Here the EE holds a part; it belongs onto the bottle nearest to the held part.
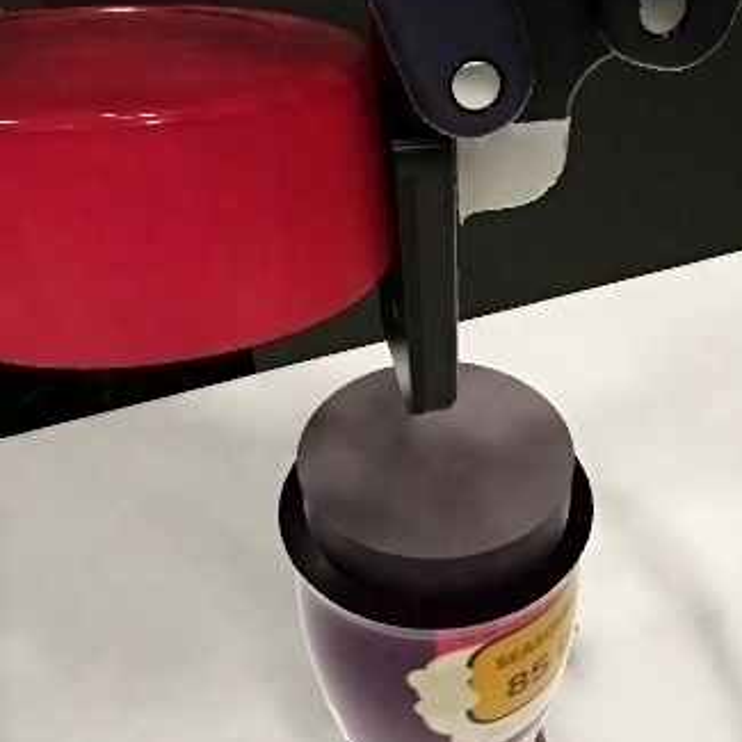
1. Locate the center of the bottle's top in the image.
[438, 449]
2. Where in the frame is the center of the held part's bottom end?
[166, 258]
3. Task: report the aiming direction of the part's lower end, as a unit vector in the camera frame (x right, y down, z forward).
[-0.04, 0.80, 0.60]
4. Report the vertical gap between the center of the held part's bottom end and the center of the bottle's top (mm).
39
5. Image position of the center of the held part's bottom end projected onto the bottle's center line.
[432, 226]
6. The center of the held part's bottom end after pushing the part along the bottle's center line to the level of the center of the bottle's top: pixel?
[231, 491]
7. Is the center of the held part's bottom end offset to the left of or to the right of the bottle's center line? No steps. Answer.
Left
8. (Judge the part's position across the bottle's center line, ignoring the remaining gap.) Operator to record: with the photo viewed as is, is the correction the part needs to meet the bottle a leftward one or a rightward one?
Rightward
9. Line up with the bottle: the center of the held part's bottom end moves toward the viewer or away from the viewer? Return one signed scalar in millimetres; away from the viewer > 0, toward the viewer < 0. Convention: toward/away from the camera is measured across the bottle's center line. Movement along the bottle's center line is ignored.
3
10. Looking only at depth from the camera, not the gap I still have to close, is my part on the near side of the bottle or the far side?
It's on the near side.
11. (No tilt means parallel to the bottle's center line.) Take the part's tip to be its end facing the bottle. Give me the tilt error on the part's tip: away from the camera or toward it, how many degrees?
Toward the camera, 11°
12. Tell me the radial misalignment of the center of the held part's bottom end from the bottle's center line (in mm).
30
